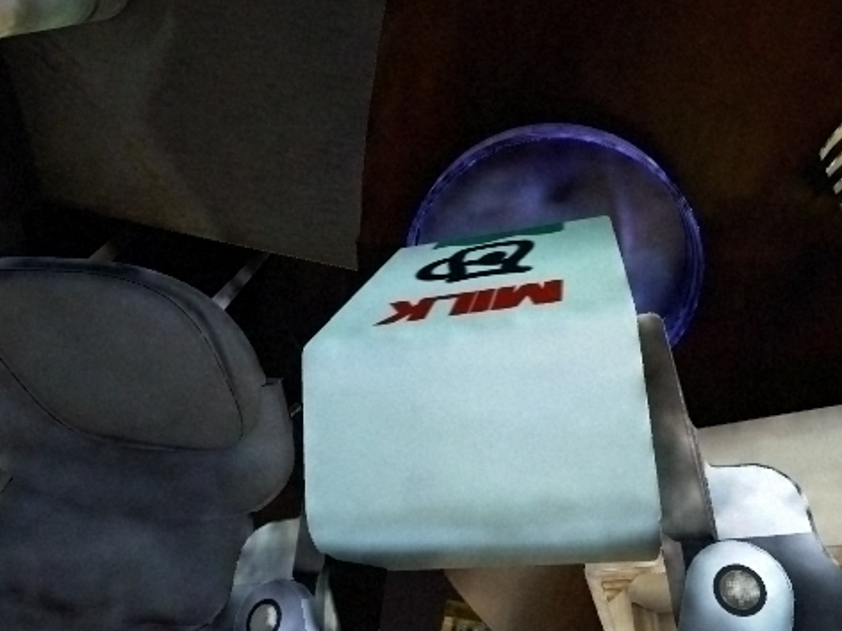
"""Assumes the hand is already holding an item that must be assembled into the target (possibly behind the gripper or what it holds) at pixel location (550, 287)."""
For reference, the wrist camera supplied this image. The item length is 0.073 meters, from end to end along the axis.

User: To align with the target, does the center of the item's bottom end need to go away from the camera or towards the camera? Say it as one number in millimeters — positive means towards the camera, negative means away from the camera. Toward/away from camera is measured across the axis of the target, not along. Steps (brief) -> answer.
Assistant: Leading end at (520, 326), target at (550, 287)
Gap along the axis ≈ 39.5 mm
Pushed straight in, it lands at (523, 261)
Its miss has a component of 26.3 px towards the camera
Scale that way ≈ 2.88 px/mm
Offset = 26.3 / 2.88 = 9.1 mm
=> -9.1
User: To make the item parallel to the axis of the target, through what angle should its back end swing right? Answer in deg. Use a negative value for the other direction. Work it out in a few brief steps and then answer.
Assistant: Leading end at (520, 326)
50 mm back along its center line: (500, 442)
If it were straight, that would be at (511, 469)
The difference has a component of 10.8 px left
At about 5.57 px/mm, that's 10.8 / 5.57 = 1.9 mm
Its back end leans asin(1.9 / 50) = 2° that way, so its leading end points right
=> +2
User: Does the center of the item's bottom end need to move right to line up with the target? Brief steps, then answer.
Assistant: Leading end at (520, 326), target at (550, 287)
Gap along the axis ≈ 39.5 mm
Pushed straight in, it lands at (523, 261)
Its miss has a component of 26.5 px left
Scale that way ≈ 3.17 px/mm
Offset = 26.5 / 3.17 = 8.4 mm
=> yes
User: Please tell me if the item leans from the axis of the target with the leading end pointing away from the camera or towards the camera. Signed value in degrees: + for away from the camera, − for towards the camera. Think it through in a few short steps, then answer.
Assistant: If it were straight, the item would be seen about 31° from end-on
It's seen about 25° from end-on
Its back end leans 31 - 25 = 6° towards the camera, so its leading end points away from the camera
=> +6
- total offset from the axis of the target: 12.4 mm
